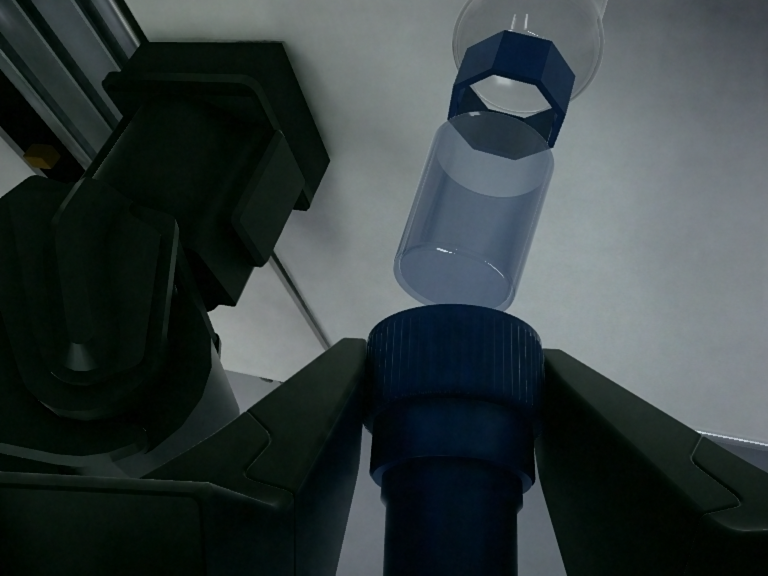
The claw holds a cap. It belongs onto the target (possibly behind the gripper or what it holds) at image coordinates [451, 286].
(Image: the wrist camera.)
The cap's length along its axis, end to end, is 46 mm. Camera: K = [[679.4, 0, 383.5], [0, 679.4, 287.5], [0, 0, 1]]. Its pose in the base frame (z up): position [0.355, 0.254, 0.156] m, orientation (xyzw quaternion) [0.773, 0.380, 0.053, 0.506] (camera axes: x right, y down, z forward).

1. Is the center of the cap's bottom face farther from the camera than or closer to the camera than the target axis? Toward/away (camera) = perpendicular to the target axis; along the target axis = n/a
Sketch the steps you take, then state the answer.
Leading end at (453, 346), target at (451, 286)
Gap along the axis ≈ 8.1 mm
Pushed straight on, it lands at (465, 304)
Its miss has a component of 14.0 px farther from the camera
Scale that way ≈ 3.06 px/mm
Offset = 14.0 / 3.06 = 4.6 mm
So: Farther
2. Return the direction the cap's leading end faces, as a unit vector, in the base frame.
[-0.15, -0.18, -0.97]
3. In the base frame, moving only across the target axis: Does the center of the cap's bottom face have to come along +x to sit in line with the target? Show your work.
Move right ≈ -3.1 mm, along [0.78, 0.63, 0.00]
Move farther from the camera ≈ -4.6 mm, along [0.63, -0.78, 0.00]
x: -3.1 × 0.78 + -4.6 × 0.63 = -5.3 mm
So: No
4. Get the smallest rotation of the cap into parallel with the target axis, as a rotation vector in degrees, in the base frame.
[11, -9, 0]
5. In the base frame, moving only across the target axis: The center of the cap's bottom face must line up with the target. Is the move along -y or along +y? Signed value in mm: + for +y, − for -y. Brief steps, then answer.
Move right ≈ -3.1 mm, along [0.78, 0.63, 0.00]
Move farther from the camera ≈ -4.6 mm, along [0.63, -0.78, 0.00]
y: -3.1 × 0.63 + -4.6 × -0.78 = 1.6 mm
So: 1.6
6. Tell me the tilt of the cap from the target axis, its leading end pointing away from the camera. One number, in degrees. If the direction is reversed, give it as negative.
3
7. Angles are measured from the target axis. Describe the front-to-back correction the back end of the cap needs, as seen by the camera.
Leaning away from the camera
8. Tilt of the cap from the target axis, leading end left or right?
Left
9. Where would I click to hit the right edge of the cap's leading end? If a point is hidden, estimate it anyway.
(538, 354)
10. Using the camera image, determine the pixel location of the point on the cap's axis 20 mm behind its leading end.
(451, 468)
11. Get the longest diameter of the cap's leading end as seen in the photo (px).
174
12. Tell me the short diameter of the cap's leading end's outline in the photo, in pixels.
81
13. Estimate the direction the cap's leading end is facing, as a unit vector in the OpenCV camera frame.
[0.07, -0.84, 0.53]
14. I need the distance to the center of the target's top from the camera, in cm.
11.0 cm
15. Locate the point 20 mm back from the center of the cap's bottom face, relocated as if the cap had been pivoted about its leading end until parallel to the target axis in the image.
(418, 464)
